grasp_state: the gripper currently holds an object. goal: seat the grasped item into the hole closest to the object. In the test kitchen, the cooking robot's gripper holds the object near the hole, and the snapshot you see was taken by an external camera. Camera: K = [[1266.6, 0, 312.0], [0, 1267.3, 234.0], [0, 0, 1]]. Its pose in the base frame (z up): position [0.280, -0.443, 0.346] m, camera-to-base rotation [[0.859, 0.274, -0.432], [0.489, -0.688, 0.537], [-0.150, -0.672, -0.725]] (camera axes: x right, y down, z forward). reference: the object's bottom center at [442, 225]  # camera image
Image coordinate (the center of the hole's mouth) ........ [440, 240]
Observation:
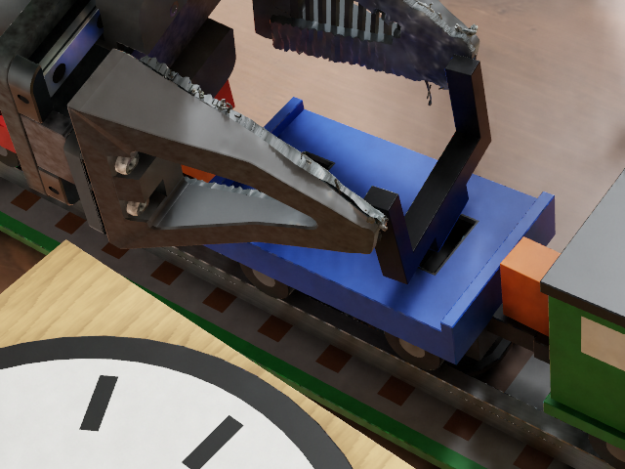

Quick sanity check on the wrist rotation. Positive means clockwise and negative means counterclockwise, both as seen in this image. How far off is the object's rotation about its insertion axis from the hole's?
-5°

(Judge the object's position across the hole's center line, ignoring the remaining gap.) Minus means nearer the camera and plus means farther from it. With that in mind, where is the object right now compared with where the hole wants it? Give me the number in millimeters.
+2.3 mm

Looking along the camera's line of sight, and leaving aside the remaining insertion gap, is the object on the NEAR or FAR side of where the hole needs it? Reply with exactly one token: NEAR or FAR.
FAR

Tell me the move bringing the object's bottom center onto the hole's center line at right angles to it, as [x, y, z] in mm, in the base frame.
[0.1, -2.6, 0.0]

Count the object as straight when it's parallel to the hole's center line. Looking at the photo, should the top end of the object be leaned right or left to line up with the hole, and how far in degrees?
Right, 3°

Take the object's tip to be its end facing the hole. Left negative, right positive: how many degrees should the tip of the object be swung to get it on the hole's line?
-3°

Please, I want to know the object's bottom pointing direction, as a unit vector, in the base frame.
[-0.01, 0.13, -0.99]

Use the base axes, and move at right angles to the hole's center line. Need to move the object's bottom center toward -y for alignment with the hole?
Yes

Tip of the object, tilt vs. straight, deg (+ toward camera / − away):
-7°
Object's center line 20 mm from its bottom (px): [433, 182]
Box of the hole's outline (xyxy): [405, 210, 474, 271]
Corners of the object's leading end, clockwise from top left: [445, 196], [468, 203], [439, 254], [416, 246]
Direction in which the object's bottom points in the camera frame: [0.20, 0.58, 0.79]
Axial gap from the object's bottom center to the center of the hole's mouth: 3.9 mm
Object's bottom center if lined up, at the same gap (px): [438, 231]
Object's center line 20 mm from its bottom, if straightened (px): [437, 176]
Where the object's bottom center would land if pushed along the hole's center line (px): [443, 234]
